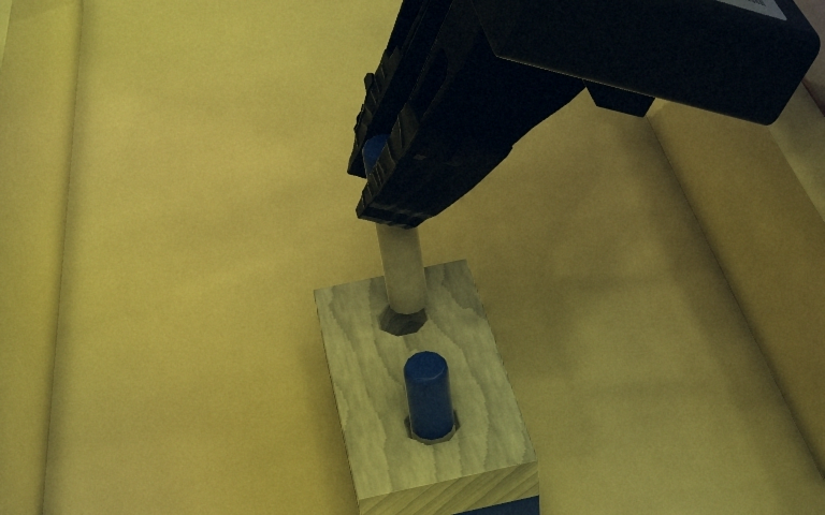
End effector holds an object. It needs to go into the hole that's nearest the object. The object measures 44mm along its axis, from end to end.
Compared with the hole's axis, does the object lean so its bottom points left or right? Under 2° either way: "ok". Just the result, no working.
ok
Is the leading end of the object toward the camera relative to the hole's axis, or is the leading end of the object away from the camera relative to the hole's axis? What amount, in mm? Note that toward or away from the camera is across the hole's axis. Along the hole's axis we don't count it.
Away, 4.6 mm
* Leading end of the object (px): [408, 301]
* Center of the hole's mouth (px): [402, 317]
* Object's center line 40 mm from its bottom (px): [385, 160]
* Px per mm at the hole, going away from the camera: 3.1
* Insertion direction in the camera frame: [0.09, 0.74, 0.66]
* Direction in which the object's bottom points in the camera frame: [0.11, 0.73, 0.67]
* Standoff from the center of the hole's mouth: 0.3 mm
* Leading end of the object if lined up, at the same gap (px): [402, 316]
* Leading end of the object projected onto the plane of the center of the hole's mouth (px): [408, 302]
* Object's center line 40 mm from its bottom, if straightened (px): [390, 158]
